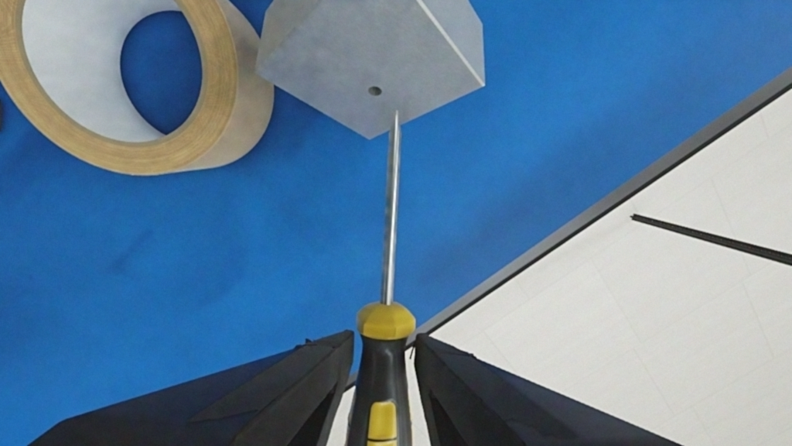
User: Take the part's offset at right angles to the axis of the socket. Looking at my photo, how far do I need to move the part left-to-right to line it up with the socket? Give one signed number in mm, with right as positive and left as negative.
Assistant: -9.0 mm
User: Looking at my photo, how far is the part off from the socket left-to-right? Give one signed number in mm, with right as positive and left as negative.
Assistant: +9.0 mm
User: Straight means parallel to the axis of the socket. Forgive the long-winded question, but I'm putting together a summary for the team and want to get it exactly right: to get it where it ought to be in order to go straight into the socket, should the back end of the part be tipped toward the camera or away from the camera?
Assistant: Toward
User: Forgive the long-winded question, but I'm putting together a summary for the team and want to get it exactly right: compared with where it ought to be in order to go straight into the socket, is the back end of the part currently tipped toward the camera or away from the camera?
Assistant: Away
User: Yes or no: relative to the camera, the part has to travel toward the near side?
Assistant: No
